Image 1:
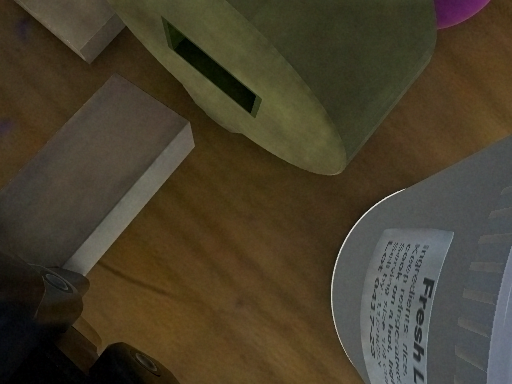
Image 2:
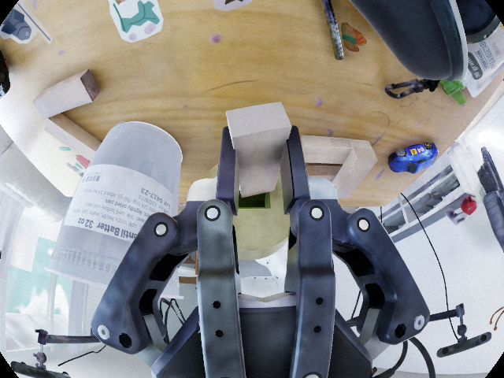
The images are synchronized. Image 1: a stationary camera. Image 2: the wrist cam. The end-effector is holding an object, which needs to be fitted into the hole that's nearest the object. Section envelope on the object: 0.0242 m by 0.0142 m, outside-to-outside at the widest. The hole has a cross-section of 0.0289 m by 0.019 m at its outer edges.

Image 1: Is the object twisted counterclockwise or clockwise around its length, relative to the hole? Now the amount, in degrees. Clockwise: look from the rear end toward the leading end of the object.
counterclockwise, 12 degrees
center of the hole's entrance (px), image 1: [211, 71]
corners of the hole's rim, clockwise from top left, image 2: [232, 186], [267, 186], [268, 207], [231, 207]

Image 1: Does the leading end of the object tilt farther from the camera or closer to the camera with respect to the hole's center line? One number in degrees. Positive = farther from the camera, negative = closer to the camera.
11

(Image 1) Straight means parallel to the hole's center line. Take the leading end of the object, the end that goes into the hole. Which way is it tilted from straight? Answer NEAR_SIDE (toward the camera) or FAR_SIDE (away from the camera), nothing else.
FAR_SIDE
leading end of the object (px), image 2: [255, 185]
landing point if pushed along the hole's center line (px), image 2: [254, 196]
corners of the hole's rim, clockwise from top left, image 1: [166, 21], [256, 95], [250, 113], [173, 49]
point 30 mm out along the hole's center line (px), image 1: [138, 155]
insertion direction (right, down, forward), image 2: [-0.02, 0.51, 0.86]

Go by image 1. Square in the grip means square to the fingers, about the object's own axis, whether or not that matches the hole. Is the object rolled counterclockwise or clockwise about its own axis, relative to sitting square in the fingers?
counterclockwise

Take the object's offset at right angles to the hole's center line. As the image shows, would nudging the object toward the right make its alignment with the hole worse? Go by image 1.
No
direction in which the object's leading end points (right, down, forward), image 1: [0.58, -0.76, 0.30]
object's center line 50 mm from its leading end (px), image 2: [257, 150]
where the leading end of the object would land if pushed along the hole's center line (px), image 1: [199, 60]

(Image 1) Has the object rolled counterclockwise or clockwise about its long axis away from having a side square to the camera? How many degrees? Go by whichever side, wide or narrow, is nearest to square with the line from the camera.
counterclockwise, 26 degrees
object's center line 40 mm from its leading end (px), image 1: [49, 228]
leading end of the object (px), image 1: [156, 110]
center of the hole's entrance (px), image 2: [249, 196]
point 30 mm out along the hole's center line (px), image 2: [250, 175]
